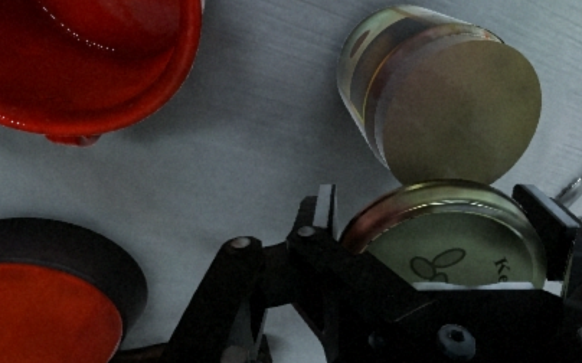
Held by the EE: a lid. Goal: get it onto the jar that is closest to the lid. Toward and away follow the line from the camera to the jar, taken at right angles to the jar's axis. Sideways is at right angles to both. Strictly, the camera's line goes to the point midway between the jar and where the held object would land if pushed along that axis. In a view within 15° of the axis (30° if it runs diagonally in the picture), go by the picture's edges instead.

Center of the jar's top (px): (463, 127)
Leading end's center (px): (434, 265)
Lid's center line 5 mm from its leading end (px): (436, 275)
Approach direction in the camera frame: [-0.22, -0.49, 0.84]
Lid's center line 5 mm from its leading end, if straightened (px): (439, 275)
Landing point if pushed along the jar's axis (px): (406, 216)
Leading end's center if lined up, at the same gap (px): (507, 164)

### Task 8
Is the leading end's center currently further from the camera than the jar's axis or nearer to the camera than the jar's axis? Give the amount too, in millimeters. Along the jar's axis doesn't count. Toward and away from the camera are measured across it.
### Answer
Further, 18.8 mm

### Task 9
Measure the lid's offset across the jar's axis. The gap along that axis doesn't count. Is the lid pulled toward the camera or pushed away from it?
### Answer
pushed

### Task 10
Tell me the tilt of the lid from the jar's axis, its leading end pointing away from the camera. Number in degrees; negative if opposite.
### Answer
+8
